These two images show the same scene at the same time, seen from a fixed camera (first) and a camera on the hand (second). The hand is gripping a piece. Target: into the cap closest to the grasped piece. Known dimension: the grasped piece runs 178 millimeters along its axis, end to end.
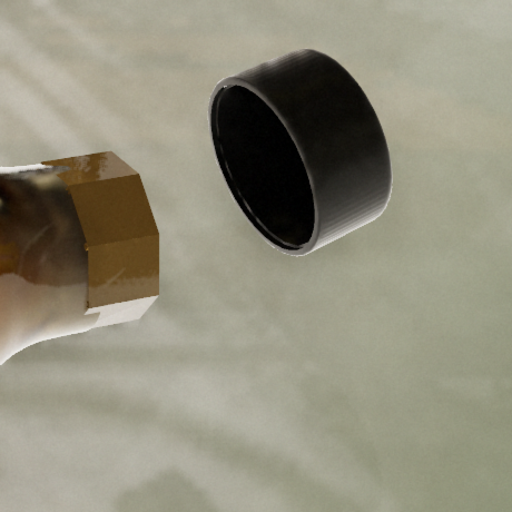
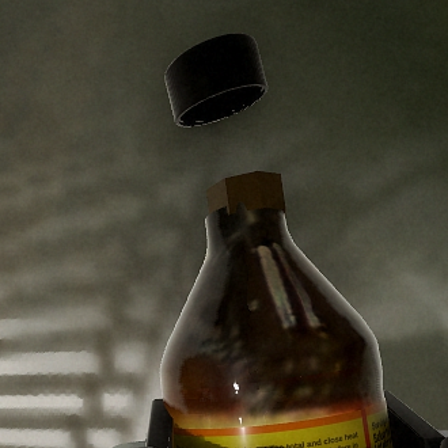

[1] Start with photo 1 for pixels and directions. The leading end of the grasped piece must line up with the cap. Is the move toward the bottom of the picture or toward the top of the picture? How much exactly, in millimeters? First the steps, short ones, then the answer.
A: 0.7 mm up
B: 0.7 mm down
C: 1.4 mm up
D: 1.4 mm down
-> Leading end at (126, 235), cap at (263, 168)
Gap along the axis ≈ 25.9 mm
Pushed straight in, it lands at (266, 172)
Its miss has a component of 4.5 px toward the bottom of the picture
Scale that way ≈ 6.38 px/mm
Offset = 4.5 / 6.38 = 0.7 mm
So: A
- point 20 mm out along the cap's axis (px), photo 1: (156, 216)
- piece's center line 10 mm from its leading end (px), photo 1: (65, 245)
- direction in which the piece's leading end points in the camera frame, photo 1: [0.83, -0.17, 0.53]
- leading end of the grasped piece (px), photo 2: (243, 186)
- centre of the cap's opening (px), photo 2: (220, 106)
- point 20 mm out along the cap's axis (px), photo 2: (237, 169)
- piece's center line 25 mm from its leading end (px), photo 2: (254, 260)
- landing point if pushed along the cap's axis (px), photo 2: (223, 106)

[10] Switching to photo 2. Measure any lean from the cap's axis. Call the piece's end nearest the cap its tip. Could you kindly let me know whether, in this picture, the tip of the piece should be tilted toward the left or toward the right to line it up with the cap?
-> The tip should be tilted toward the left.

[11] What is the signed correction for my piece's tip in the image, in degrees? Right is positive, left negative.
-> -6°
